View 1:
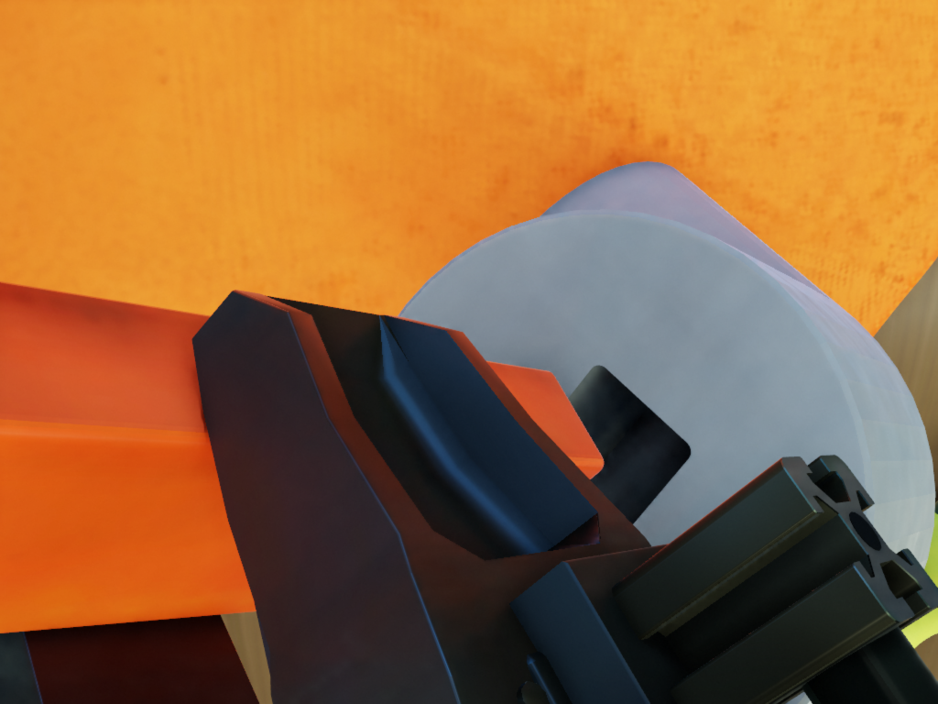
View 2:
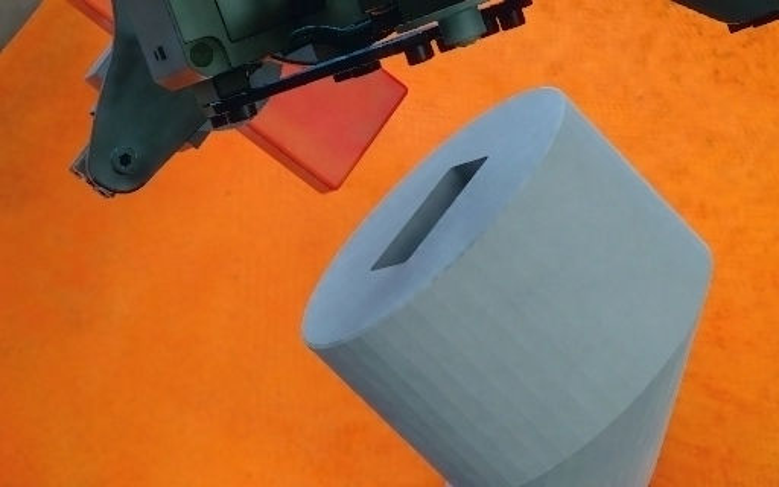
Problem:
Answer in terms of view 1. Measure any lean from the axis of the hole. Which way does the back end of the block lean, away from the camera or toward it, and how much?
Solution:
Away from the camera, 9 degrees.
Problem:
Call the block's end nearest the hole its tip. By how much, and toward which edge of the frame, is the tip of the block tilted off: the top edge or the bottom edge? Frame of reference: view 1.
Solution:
3° toward the bottom edge
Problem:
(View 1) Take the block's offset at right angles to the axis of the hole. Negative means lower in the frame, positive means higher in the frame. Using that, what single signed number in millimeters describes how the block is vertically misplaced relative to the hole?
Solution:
+2 mm
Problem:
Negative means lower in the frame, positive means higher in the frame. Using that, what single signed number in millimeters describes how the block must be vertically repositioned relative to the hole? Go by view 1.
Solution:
-2 mm
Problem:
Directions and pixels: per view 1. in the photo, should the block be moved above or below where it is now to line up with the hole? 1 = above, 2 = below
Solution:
2
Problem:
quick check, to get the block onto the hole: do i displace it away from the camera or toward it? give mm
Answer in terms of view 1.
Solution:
away from the camera, 1 mm
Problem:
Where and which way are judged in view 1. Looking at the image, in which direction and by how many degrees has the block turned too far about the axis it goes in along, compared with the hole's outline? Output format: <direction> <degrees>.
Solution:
clockwise 13
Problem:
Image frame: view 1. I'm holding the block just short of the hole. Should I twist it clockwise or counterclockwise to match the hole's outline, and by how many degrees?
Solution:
Counterclockwise, 13 degrees.
